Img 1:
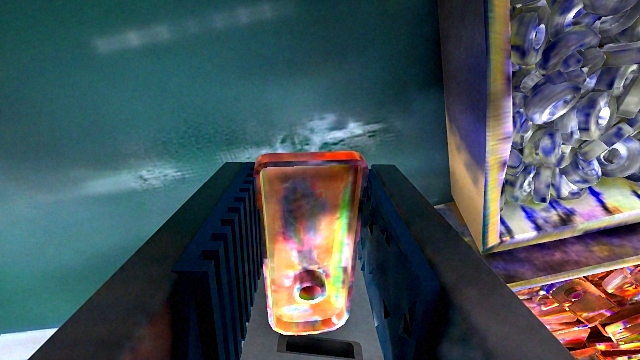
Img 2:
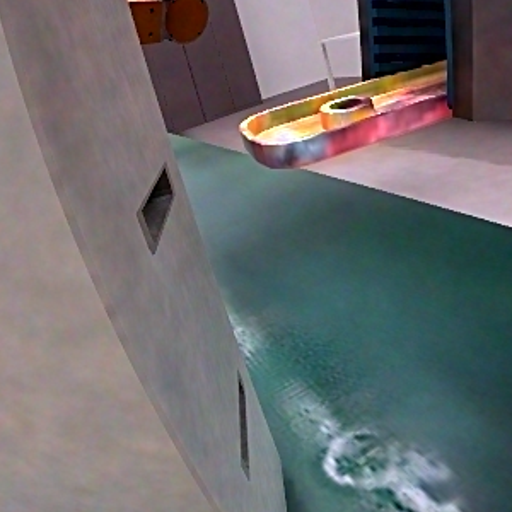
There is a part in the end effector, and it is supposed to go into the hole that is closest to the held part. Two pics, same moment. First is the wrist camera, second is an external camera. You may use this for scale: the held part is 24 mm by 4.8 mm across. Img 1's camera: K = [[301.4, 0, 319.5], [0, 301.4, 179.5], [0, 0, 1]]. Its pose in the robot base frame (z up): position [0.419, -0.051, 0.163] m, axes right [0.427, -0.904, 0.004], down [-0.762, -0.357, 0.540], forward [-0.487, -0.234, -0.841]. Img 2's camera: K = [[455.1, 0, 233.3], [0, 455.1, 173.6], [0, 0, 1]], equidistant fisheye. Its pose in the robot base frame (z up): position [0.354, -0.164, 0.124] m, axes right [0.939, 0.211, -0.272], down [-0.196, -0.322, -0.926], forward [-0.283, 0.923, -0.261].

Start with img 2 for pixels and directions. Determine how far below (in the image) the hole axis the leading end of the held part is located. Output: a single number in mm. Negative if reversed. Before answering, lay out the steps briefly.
Leading end at (248, 147), hole at (160, 201)
Gap along the axis ≈ 16.5 mm
Pushed straight in, it lands at (160, 172)
Its miss has a component of 27.7 px up in the image
Scale that way ≈ 5.73 px/mm
Offset = 27.7 / 5.73 = 4.8 mm
Answer: -4.8
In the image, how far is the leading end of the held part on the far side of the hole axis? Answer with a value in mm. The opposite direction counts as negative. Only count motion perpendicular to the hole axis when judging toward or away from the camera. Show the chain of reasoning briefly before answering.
Img 2: leading end at (248, 147), hole at (160, 201)
Img 1: leading end at (308, 326), hole at (320, 346)
Let g be the gap along the axis, d the offset away from img 2's camera, and s the offset downward in img 2
s ≈ -4.8 mm
In img 2 it looks 17.5 mm out along the axis: 0.97 g + 0.23 d + 0.01 s = 17.5
In img 1 it looks -5.7 mm across the axis (right is positive): -0.99 d - 0.12 s = -5.7
Solving: g = 16.6 mm, d = 6.3 mm
Answer: 6.3
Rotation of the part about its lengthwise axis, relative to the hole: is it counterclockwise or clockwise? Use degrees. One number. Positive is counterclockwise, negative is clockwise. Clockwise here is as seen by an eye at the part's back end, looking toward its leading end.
6
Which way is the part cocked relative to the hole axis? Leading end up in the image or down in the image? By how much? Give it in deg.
down, 2°
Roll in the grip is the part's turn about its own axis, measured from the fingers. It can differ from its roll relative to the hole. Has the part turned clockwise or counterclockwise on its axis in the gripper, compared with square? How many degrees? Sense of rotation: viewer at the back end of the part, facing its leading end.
counterclockwise, 5°
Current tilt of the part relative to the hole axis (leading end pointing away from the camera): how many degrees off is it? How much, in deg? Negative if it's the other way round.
-10
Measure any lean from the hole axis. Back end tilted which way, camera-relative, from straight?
Away from the camera.
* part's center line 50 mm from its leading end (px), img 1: (310, 200)
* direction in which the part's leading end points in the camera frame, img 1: [-0.03, 0.84, 0.54]
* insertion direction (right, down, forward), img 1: [-0.20, 0.82, 0.53]
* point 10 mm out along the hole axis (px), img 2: (217, 185)
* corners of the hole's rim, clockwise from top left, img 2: (164, 167), (173, 194), (154, 246), (141, 210)
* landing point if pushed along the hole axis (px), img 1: (300, 353)
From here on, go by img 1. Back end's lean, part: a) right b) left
b
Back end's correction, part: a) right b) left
a
